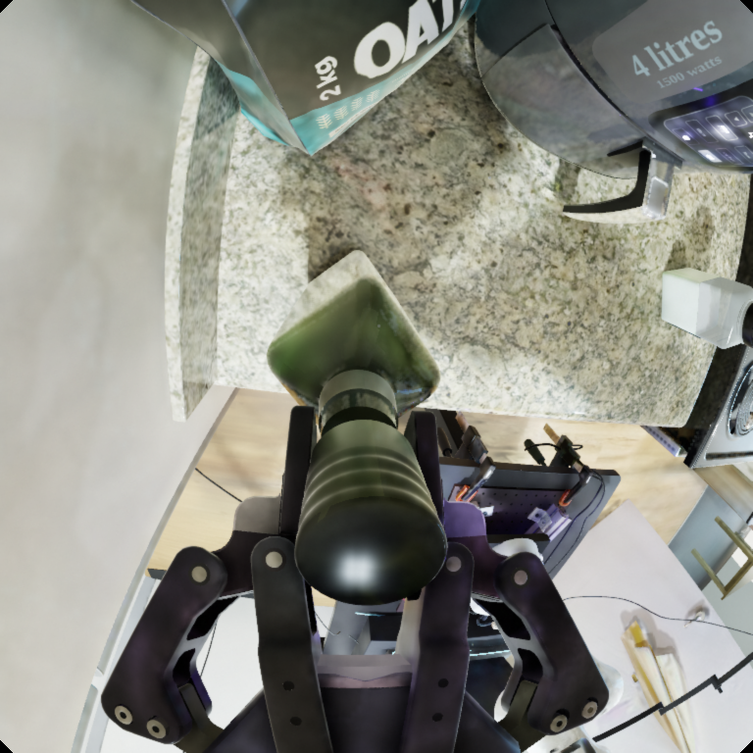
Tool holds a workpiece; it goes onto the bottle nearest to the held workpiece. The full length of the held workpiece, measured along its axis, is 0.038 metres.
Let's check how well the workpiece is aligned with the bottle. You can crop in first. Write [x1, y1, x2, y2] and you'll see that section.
[190, 230, 580, 620]
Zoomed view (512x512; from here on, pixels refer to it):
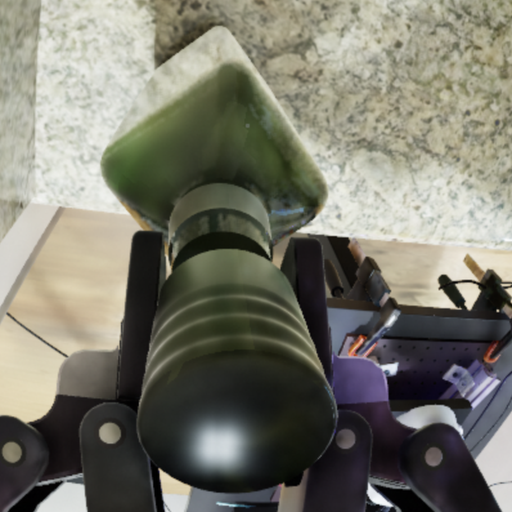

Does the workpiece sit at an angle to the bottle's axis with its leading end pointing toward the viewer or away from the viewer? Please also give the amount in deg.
away, 9°

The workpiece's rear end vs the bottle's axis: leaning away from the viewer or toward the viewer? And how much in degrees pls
toward, 9°

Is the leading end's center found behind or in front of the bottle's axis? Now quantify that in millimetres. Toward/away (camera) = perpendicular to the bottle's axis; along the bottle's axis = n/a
in front, 5.9 mm

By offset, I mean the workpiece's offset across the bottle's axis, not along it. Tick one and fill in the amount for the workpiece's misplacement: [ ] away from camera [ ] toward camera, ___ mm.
Toward camera, 5.9 mm

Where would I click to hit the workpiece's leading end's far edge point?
(230,369)

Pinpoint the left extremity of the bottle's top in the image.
(170,279)

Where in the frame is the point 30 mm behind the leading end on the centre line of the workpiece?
(235,402)

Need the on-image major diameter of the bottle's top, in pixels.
103 px

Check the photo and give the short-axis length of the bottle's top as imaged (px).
84 px

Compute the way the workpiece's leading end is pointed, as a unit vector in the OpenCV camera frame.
[-0.08, -0.26, 0.96]

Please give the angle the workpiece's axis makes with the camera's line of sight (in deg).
30°

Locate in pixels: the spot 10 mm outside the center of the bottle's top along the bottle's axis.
(223,298)

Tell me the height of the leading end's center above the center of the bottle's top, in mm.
23.6 mm

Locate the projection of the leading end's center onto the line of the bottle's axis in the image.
(226,334)

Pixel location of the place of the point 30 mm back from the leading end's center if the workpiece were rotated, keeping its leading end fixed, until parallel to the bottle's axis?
(235,421)

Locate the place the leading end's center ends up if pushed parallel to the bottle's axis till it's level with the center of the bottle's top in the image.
(222,257)
